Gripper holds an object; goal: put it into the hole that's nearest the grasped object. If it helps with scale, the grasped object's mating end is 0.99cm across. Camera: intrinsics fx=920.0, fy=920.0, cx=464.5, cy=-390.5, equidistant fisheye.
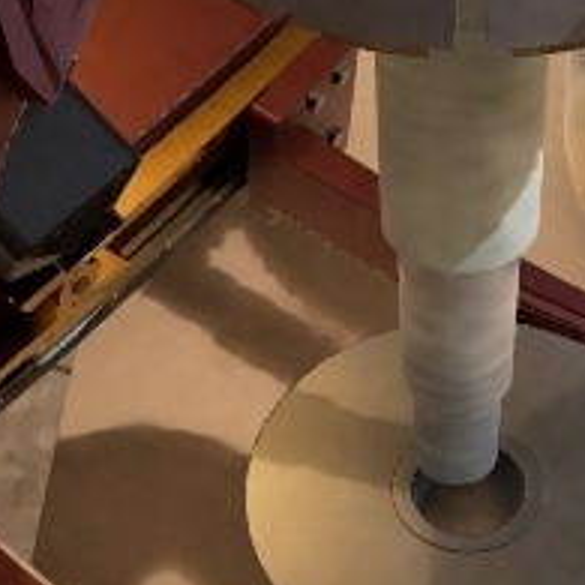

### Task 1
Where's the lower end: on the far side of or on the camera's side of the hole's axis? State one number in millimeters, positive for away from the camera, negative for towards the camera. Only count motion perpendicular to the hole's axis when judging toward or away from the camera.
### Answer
3.5
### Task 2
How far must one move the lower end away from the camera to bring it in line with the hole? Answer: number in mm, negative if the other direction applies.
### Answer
-3.5
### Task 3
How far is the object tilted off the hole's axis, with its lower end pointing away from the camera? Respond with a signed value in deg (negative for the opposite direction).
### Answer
-12
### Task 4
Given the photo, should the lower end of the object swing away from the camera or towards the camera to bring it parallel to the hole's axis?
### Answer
Away
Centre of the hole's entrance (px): (468, 488)
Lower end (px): (456, 457)
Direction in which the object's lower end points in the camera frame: [-0.01, 1.00, 0.08]
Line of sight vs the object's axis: 32 deg
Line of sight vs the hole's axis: 18 deg
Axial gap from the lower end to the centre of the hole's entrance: 2.9 mm
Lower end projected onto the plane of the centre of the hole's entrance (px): (455, 464)
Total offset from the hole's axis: 3.9 mm
